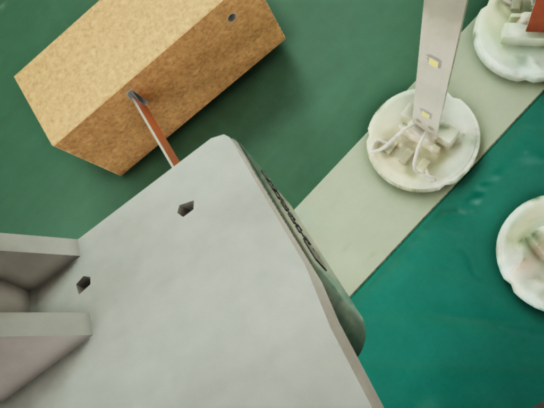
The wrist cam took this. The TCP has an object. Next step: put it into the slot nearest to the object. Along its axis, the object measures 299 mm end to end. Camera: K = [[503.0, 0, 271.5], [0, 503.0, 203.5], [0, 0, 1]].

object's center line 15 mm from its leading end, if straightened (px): (157, 129)

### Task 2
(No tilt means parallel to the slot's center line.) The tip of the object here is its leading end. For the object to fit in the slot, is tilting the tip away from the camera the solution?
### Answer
No

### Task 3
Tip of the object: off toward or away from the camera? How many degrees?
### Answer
Away, 2°

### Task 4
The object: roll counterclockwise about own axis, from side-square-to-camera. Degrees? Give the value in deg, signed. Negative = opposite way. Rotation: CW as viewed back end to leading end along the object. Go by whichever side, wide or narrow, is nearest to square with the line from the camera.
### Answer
+16

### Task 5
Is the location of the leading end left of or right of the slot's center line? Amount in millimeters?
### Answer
0 mm
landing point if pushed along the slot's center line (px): (137, 99)
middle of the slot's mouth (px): (136, 99)
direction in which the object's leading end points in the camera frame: [-0.49, -0.78, 0.38]
